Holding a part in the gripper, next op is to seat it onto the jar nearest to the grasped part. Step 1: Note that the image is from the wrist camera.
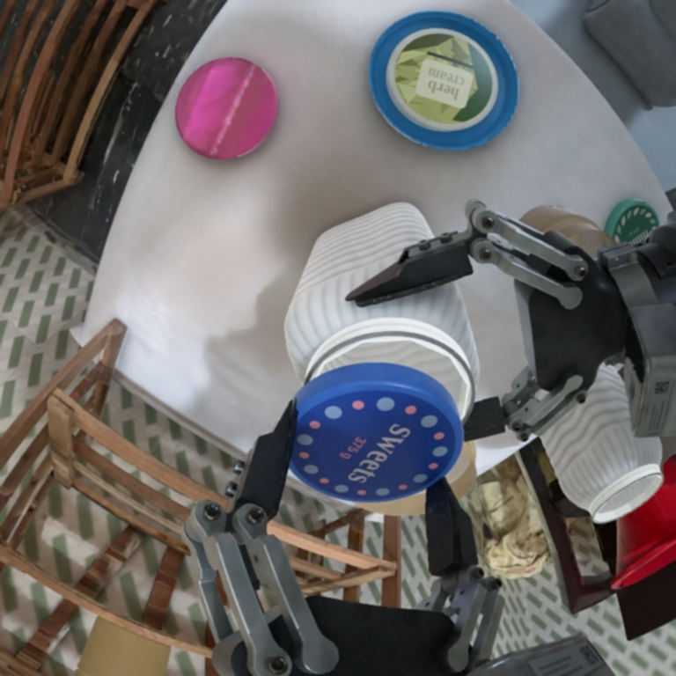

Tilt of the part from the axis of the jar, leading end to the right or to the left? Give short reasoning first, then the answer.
Leading end at [371, 435]
10 mm back along its center line: [372, 450]
If it were straight, that would be at [371, 451]
The difference has a component of 0.8 px to the right
At about 2.11 px/mm, that's 0.8 / 2.11 = 0.4 mm
Its rear end leans asin(0.4 / 10) = 2° that way, so its leading end points to the left
=> left
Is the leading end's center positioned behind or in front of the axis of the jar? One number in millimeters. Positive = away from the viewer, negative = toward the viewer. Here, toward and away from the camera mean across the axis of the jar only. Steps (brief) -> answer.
Leading end at [371, 435], jar at [389, 406]
Gap along the axis ≈ 7.6 mm
Pushed straight on, it lands at [372, 424]
Its miss has a component of 17.1 px away from the viewer
Scale that way ≈ 1.38 px/mm
Offset = 17.1 / 1.38 = 12.4 mm
=> 12.4
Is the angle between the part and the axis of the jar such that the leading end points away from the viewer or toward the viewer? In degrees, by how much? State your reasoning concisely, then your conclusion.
Leading end at [371, 435]
10 mm back along its center line: [372, 450]
If it were straight, that would be at [371, 451]
The difference has a component of 0.6 px toward the viewer
At about 1.28 px/mm, that's 0.6 / 1.28 = 0.5 mm
Its rear end leans asin(0.5 / 10) = 3° that way, so its leading end points away from the viewer
=> 3° away
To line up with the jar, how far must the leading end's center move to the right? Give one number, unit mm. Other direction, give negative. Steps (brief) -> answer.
Leading end at [371, 435], jar at [389, 406]
Gap along the axis ≈ 7.6 mm
Pushed straight on, it lands at [372, 424]
Its miss has a component of 17.3 px to the left
Scale that way ≈ 2.0 px/mm
Offset = 17.3 / 2.0 = 8.6 mm
=> 8.6
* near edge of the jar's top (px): [389, 331]
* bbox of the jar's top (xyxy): [301, 332, 475, 458]
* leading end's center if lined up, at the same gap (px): [389, 418]
